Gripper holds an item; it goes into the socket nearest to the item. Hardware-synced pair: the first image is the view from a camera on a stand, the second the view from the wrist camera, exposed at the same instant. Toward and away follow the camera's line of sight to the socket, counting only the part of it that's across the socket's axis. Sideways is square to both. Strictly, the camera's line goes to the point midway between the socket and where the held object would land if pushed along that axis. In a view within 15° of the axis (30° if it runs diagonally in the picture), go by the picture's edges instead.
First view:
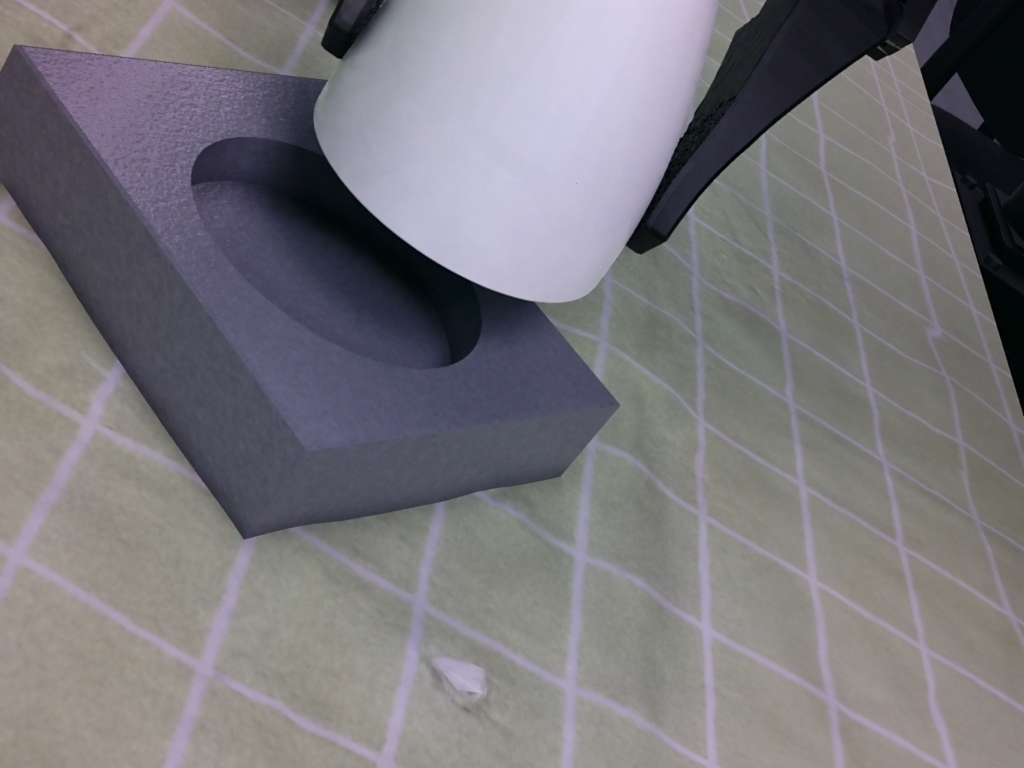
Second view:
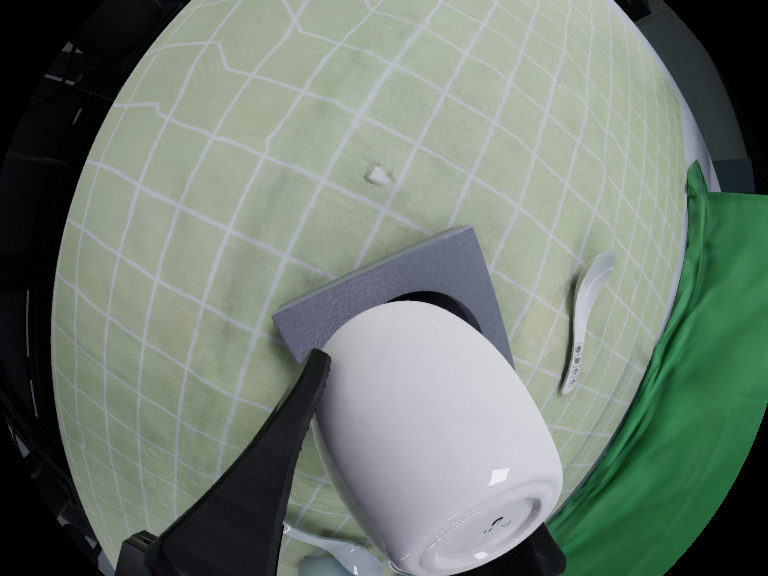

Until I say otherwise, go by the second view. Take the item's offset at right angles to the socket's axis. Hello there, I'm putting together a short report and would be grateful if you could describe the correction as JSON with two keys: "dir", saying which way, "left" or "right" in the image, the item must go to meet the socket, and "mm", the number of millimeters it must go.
{"dir": "right", "mm": 14}
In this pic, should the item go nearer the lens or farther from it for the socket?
Farther
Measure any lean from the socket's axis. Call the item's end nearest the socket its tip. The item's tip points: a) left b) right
a
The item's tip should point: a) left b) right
b
